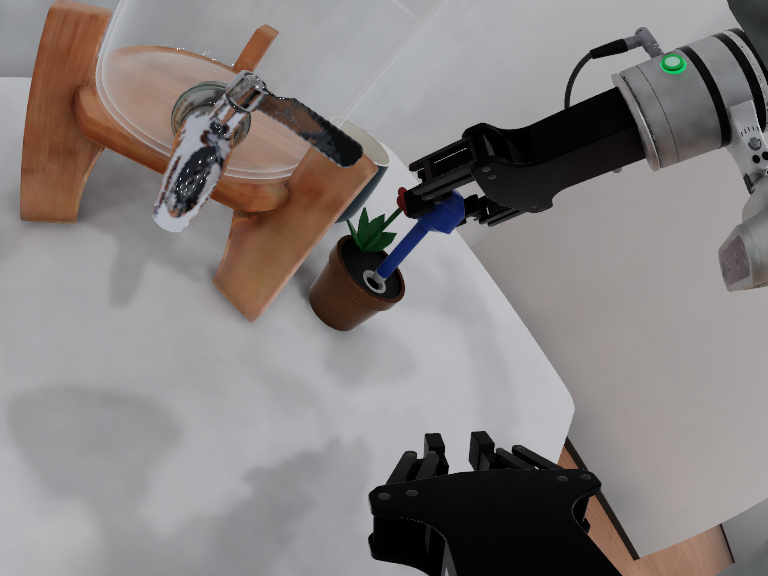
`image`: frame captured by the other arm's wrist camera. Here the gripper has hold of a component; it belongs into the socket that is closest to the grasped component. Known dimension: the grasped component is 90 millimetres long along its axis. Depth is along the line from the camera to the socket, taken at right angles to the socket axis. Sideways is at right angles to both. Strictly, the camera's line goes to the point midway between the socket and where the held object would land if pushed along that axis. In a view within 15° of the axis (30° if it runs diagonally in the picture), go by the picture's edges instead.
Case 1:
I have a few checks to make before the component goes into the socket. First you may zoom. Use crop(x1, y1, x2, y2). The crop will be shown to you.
crop(330, 230, 430, 330)
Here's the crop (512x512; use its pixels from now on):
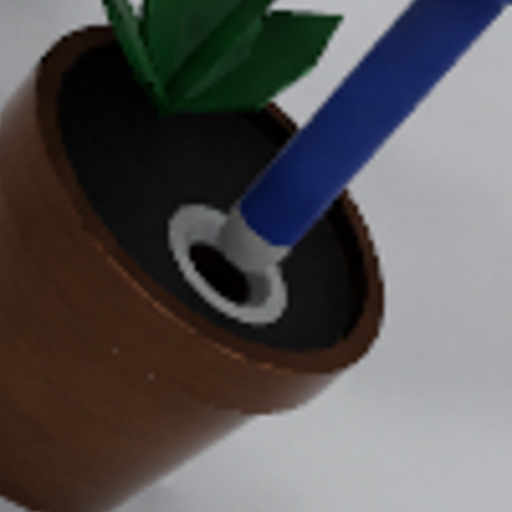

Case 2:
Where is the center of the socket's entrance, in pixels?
(228, 264)

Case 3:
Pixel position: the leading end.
(240, 252)

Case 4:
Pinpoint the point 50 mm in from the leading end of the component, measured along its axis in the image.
(448, 14)

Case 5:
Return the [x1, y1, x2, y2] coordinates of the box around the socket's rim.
[188, 224, 267, 305]

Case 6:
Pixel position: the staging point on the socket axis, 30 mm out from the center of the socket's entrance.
(357, 140)

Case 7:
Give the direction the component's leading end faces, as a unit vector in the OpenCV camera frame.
[-0.58, 0.64, 0.50]

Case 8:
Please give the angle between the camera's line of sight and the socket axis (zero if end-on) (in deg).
57.7°

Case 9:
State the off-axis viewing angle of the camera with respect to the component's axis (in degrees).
60.3°

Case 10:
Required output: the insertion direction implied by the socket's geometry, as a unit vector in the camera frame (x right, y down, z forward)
[-0.62, 0.58, 0.53]

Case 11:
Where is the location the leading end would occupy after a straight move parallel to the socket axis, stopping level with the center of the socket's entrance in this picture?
(227, 264)

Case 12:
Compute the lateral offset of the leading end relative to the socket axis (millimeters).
0.2 mm
